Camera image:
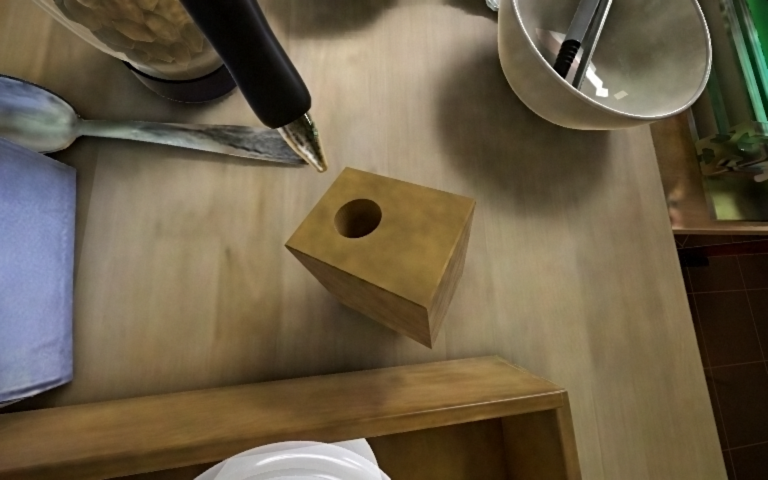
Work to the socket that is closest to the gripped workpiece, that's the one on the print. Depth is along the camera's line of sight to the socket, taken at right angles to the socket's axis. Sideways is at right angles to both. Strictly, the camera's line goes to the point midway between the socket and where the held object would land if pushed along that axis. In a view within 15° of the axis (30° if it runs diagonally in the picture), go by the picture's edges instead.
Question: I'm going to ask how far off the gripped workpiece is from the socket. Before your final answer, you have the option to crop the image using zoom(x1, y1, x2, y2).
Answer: zoom(160, 0, 520, 360)
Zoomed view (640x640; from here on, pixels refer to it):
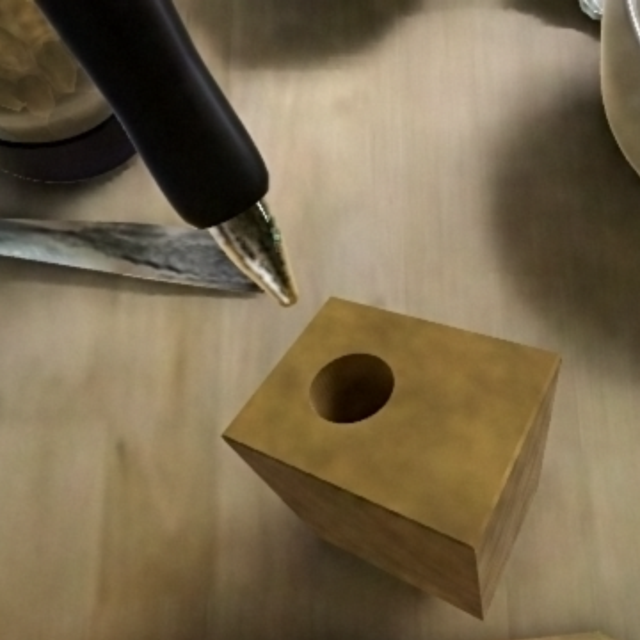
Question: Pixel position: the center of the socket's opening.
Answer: [351, 386]
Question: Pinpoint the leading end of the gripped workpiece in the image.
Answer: [291, 302]
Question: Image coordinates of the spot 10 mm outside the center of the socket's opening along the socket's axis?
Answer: [335, 349]
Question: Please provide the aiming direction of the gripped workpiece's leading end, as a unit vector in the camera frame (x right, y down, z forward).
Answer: [0.35, 0.65, 0.67]
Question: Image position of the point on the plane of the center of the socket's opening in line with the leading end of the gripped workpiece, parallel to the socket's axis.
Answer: [333, 389]
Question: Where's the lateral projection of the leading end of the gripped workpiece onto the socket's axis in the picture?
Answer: [313, 298]
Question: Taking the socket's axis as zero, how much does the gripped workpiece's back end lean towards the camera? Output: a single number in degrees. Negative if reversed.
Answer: -14.0
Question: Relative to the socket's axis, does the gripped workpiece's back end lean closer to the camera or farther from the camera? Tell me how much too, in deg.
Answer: 14.0 degrees farther
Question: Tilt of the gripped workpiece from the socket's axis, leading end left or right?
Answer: Right
